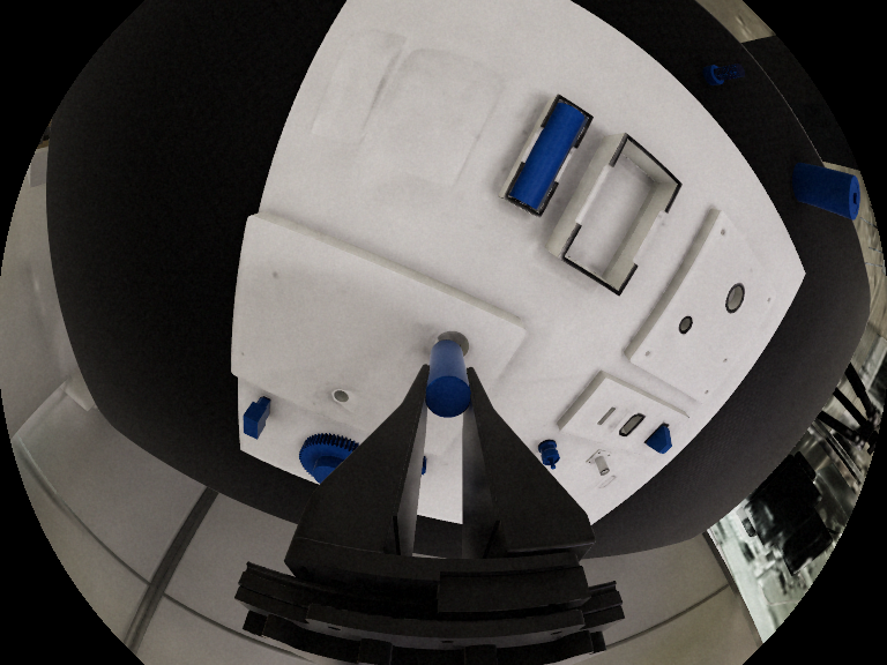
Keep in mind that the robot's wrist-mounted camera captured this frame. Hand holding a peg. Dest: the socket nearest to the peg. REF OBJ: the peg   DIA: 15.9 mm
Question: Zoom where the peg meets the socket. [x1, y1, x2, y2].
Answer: [380, 300, 540, 460]
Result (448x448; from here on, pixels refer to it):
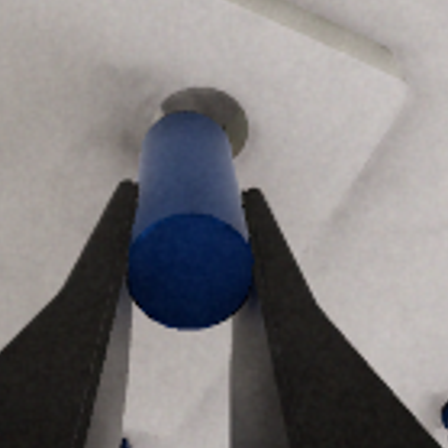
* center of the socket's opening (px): (199, 130)
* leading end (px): (185, 154)
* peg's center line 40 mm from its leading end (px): (189, 245)
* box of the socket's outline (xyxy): [151, 87, 247, 170]
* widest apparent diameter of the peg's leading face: 91 px
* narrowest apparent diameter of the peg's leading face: 86 px
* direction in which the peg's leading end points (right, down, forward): [0.00, -0.23, 0.97]
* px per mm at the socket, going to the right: 5.6
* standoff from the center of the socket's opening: 4.2 mm
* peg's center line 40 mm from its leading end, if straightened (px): (183, 312)
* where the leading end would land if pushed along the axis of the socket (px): (185, 141)
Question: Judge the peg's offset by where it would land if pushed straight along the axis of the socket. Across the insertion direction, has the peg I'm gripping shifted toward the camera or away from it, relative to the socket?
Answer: It has shifted away from the camera.
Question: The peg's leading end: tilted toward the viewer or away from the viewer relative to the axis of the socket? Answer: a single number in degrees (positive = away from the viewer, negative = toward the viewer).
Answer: +15
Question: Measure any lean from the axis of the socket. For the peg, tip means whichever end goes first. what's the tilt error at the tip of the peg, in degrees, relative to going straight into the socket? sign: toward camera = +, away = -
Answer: -15°
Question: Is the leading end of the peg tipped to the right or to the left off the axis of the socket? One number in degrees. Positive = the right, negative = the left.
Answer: -1
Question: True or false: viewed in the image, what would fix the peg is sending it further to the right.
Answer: True
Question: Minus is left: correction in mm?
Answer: 2.5 mm
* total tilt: 15°
